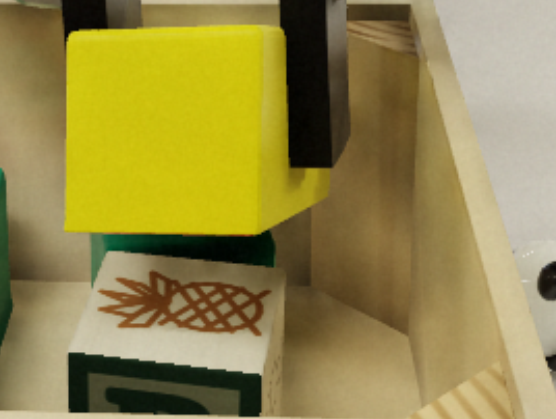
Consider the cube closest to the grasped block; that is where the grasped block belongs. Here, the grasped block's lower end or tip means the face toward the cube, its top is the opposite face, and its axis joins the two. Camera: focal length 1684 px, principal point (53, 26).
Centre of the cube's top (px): (179, 306)
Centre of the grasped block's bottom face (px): (207, 214)
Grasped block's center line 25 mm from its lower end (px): (204, 54)
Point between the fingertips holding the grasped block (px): (215, 156)
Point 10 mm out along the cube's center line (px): (179, 252)
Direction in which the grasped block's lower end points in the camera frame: [0.02, 1.00, -0.01]
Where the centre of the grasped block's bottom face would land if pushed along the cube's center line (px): (207, 291)
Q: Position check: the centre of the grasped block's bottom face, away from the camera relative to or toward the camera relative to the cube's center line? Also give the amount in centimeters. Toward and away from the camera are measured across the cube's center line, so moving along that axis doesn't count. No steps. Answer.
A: Away, 0.4 cm
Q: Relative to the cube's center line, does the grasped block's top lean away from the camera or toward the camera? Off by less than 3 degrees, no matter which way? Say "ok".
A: Away
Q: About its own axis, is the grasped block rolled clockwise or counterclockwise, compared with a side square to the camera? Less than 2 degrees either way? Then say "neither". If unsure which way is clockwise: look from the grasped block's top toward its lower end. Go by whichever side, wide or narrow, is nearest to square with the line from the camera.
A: Clockwise
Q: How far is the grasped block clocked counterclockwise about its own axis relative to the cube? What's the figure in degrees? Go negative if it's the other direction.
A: -3.3
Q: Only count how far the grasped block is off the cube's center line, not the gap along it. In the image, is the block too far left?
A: No
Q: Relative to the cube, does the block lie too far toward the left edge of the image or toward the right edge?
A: It lies too far toward the right edge.
